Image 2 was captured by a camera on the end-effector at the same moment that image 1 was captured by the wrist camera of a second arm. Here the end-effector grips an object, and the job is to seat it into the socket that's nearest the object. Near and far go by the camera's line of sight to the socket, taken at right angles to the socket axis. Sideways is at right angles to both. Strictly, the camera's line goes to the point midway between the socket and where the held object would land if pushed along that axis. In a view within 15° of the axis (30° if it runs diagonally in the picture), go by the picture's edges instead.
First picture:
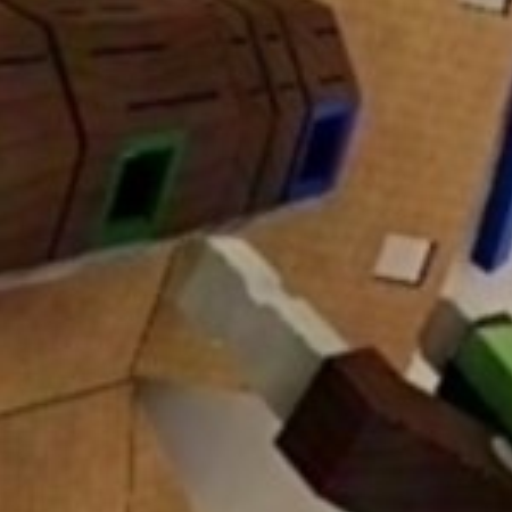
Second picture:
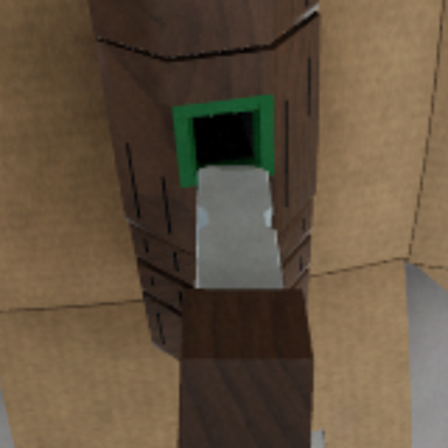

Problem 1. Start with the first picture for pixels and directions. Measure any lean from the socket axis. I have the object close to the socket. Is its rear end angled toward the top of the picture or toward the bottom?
Bottom
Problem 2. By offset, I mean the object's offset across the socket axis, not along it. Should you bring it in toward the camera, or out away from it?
Out away from it
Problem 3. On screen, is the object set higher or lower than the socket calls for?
lower
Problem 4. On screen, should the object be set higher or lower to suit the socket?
higher
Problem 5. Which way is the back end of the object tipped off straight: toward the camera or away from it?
The back end is tipped away from the camera.
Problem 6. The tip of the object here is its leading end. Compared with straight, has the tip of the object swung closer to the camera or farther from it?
closer
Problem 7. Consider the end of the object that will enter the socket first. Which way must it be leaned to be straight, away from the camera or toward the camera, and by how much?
Away from the camera, 3.3°
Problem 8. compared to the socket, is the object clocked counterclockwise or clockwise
clockwise
